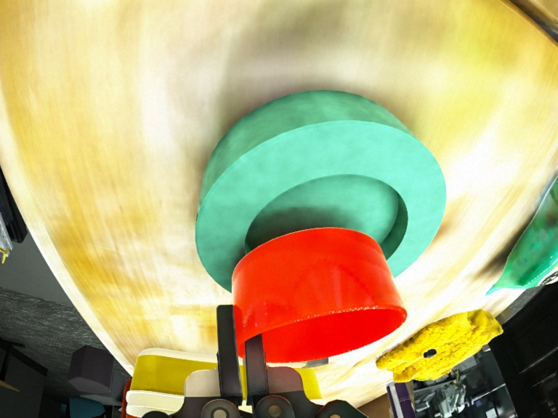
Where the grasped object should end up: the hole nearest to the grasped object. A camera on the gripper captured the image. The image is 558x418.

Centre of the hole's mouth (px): [330, 244]
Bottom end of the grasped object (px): [308, 272]
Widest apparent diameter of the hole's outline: 167 px
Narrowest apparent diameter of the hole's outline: 110 px
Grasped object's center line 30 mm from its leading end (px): [320, 332]
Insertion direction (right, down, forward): [-0.11, -0.66, 0.75]
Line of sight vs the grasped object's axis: 62 degrees
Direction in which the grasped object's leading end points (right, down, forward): [-0.13, -0.74, 0.66]
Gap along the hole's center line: 5.5 mm
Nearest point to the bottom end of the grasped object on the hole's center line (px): [332, 253]
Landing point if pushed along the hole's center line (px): [306, 263]
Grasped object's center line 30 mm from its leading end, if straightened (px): [320, 330]

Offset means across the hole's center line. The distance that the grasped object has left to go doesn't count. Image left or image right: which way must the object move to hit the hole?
Image right

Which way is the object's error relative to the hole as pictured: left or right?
Left

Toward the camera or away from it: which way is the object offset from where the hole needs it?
Away

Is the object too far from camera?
Yes

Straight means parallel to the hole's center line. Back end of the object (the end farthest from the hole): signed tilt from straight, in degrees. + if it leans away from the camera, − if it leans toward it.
7°
